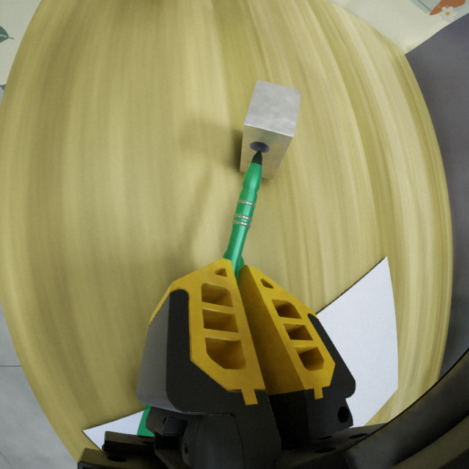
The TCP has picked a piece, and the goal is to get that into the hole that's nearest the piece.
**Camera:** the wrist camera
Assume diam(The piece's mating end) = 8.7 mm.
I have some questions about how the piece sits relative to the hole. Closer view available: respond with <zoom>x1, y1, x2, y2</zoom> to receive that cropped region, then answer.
<zoom>210, 110, 310, 210</zoom>
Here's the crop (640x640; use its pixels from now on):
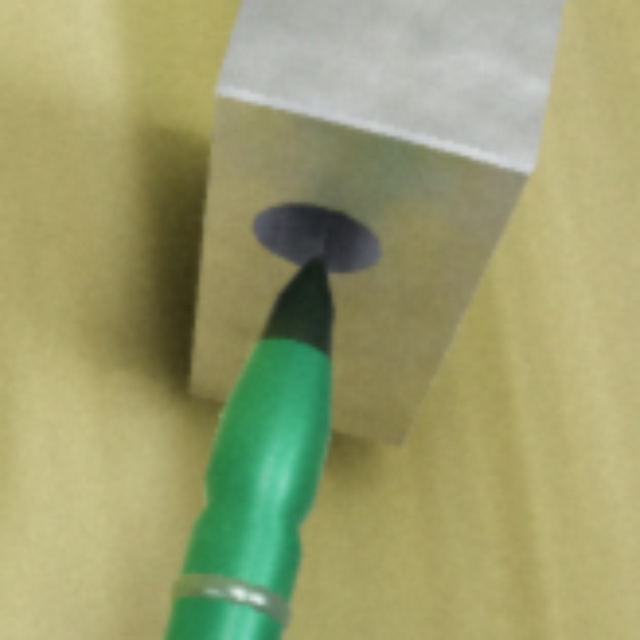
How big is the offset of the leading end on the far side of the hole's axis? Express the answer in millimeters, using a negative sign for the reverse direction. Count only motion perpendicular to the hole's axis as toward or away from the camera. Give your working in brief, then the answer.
Leading end at x=315, y=263, hole at x=316, y=239
Gap along the axis ≈ 0.1 mm
Pushed straight in, it lands at x=316, y=262
Its miss has a component of 22.5 px to the far side
Scale that way ≈ 5.94 px/mm
Offset = 22.5 / 5.94 = 3.8 mm
Answer: 3.8
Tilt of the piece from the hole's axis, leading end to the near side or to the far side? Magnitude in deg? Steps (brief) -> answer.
If it were straight, the piece would be seen about 61° from end-on
It's seen about 61° from end-on
Its tail end leans 61 - 61 = 0°
Answer: 0°
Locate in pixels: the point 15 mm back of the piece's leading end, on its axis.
x=275, y=425
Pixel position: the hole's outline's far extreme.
x=309, y=269
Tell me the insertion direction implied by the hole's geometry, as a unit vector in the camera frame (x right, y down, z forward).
[0.25, -0.96, 0.13]
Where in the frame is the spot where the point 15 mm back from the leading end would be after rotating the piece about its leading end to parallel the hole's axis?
x=274, y=426
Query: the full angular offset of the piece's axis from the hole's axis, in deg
0
